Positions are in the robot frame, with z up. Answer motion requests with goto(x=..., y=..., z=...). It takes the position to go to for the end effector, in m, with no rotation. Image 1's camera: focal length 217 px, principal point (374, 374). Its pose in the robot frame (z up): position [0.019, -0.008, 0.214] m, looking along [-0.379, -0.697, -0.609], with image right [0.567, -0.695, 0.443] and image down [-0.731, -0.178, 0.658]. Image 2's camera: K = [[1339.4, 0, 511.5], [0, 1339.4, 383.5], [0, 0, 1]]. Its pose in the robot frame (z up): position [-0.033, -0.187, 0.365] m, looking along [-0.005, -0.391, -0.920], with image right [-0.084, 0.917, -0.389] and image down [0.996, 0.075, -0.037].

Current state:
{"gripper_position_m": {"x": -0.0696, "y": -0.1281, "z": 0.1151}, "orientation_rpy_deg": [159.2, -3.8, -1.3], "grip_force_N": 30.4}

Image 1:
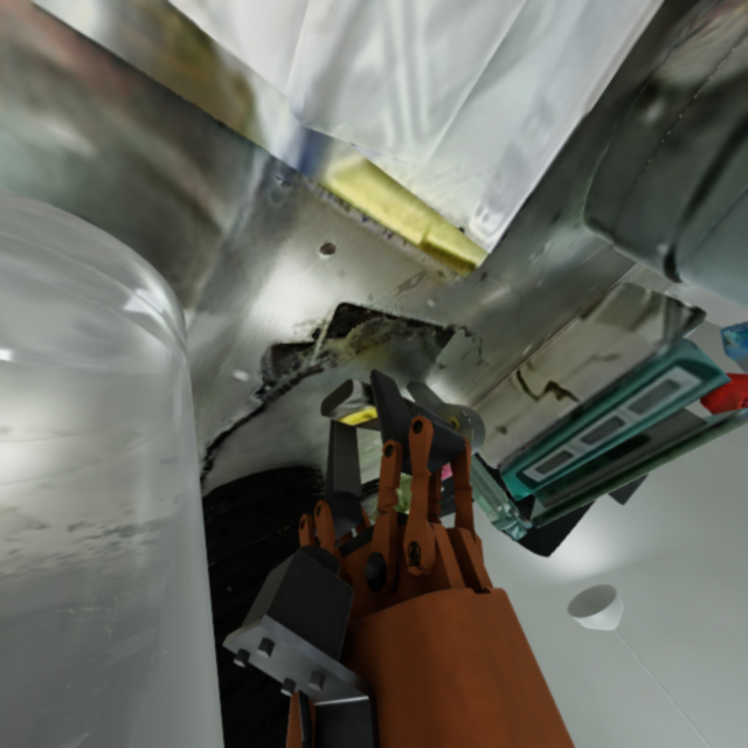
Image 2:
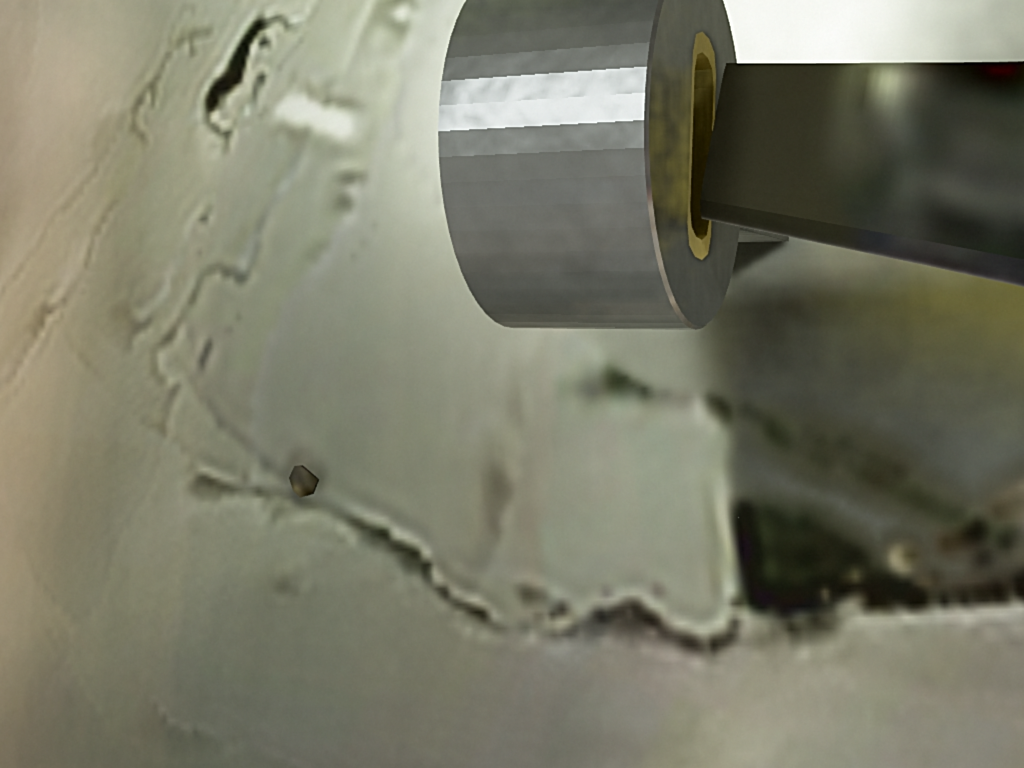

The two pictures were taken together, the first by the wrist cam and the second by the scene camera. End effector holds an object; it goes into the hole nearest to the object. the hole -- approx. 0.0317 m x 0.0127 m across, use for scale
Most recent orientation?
[159.2, -3.8, -1.3]

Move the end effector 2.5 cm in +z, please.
goto(x=-0.0696, y=-0.1281, z=0.1401)
